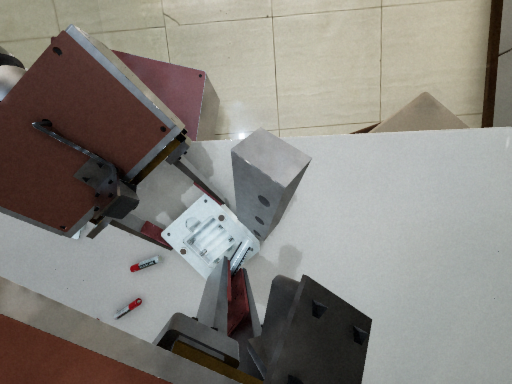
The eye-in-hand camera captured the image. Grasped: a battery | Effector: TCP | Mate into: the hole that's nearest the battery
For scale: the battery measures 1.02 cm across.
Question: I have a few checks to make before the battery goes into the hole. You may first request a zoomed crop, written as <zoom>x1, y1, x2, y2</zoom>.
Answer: <zoom>200, 200, 300, 300</zoom>
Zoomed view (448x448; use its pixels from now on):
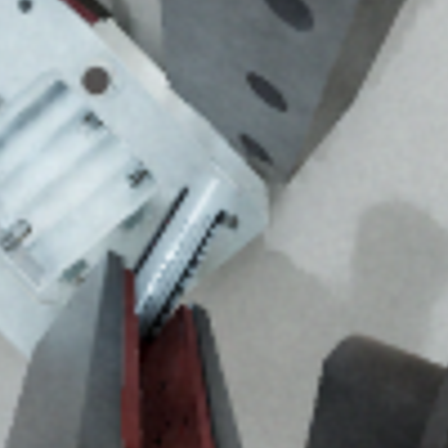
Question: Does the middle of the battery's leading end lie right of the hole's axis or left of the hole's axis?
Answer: Right
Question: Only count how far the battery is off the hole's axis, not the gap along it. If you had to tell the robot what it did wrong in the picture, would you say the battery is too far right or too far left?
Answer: I'd say it's too far right.
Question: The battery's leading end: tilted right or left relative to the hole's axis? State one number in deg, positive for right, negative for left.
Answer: -10.2
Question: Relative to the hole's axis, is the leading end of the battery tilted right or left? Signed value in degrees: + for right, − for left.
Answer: -10.2
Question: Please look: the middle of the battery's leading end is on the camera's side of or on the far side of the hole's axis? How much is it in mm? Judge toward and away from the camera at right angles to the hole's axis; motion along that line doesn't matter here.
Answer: Unclear from this view: probably between 14 mm to the camera's side and 2 mm to the camera's side. I'd look again from closer, or from another side.
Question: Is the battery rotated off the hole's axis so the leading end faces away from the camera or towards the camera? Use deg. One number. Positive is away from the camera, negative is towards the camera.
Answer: -8.6
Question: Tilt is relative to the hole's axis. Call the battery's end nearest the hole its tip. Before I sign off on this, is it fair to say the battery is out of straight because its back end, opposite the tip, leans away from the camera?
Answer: Yes
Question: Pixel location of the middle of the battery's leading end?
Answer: (220, 176)
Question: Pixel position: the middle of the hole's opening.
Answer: (267, 92)
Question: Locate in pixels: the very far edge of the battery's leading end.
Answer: (218, 177)
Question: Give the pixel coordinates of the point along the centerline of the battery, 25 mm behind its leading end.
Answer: (145, 301)
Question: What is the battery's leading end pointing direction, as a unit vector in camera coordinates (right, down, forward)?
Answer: [0.52, -0.80, 0.31]
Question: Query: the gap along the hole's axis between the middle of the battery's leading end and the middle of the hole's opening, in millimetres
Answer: 20 mm
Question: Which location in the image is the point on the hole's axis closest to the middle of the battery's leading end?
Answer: (201, 166)
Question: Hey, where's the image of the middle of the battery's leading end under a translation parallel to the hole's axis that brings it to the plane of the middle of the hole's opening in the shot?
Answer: (286, 100)
